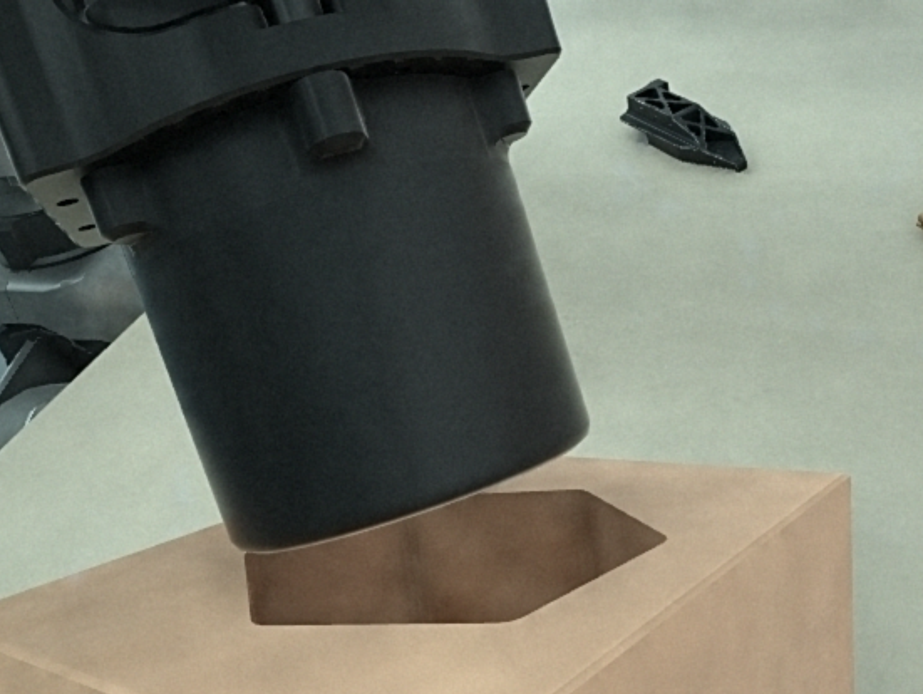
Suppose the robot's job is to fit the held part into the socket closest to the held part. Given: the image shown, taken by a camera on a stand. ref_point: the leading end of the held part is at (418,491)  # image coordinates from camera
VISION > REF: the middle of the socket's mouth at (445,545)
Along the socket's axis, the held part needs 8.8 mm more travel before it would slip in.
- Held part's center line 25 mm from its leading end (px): (356,309)
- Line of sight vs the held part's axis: 84 deg
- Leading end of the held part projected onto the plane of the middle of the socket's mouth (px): (426,553)
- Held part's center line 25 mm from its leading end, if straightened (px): (392,301)

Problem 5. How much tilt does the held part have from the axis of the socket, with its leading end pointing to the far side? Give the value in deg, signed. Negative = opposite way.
-8

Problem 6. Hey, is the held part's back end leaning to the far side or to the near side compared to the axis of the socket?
Far side

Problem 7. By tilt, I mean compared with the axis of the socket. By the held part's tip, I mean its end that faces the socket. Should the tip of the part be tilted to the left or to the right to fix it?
The tip should be tilted to the left.

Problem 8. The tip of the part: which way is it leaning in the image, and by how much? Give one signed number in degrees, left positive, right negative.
-11°
